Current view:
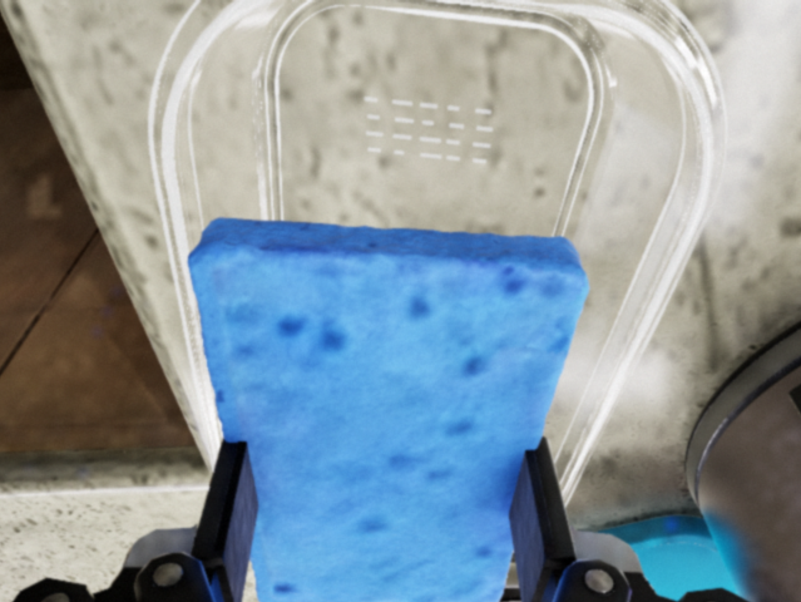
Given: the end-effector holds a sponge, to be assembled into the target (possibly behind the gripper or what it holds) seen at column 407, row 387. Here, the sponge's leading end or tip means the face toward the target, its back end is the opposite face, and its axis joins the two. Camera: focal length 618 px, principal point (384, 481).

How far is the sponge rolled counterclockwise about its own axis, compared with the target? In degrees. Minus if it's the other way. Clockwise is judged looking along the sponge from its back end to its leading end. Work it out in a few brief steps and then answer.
Across its leading end, its midline runs from (242, 438) to (526, 452)
Matched to the target, that would run from (241, 432) to (524, 458)
So it's rolled about 3° counterclockwise
Answer: 3
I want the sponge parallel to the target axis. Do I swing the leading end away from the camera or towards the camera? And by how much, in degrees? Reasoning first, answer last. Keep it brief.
If it were straight, the sponge would be seen about 46° from end-on
It's seen about 43° from end-on
Its back end leans 46 - 43 = 3° towards the camera, so its leading end points away from the camera
Answer: 3° towards
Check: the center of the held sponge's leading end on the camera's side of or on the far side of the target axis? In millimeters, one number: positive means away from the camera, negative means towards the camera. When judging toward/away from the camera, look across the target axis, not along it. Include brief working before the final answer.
Leading end at (384, 445), target at (407, 387)
Gap along the axis ≈ 31.5 mm
Pushed straight in, it lands at (388, 366)
Its miss has a component of 20.4 px towards the camera
Scale that way ≈ 2.68 px/mm
Offset = 20.4 / 2.68 = 7.6 mm
Answer: -7.6
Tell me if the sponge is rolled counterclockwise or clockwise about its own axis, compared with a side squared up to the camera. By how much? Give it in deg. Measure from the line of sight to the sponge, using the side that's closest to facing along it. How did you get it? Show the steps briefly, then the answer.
Across its leading end, its midline runs from (242, 438) to (526, 452)
Square to the camera, that would run from (242, 436) to (525, 454)
So it's rolled about 1° counterclockwise
Answer: 1° counterclockwise
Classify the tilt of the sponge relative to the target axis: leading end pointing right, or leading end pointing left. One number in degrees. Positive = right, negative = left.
0
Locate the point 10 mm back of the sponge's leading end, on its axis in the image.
(382, 473)
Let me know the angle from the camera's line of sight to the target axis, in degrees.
41
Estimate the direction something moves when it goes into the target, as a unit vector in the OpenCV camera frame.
[0.04, -0.76, 0.65]
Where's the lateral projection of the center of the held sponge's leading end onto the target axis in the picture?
(406, 466)
